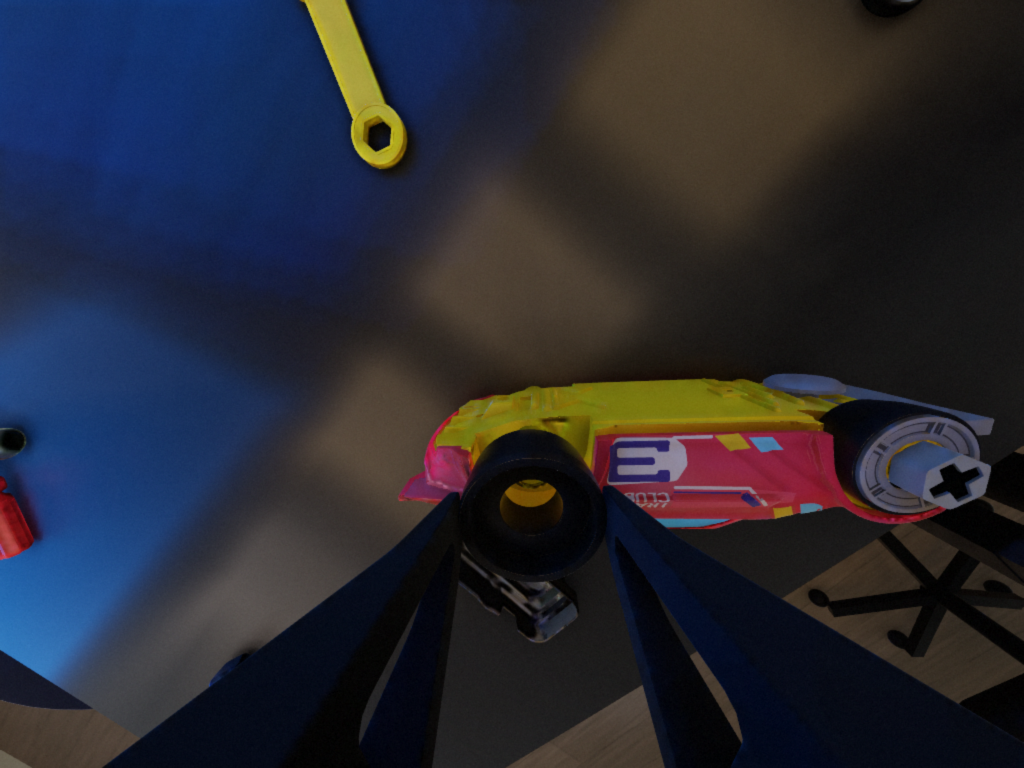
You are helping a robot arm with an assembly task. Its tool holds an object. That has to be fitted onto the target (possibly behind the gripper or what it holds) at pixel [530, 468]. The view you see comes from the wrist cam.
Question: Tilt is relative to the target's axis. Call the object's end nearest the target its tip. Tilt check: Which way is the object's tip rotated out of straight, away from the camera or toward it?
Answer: The tip is rotated 2° toward the camera.
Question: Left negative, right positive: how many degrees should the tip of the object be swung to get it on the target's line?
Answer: 3°
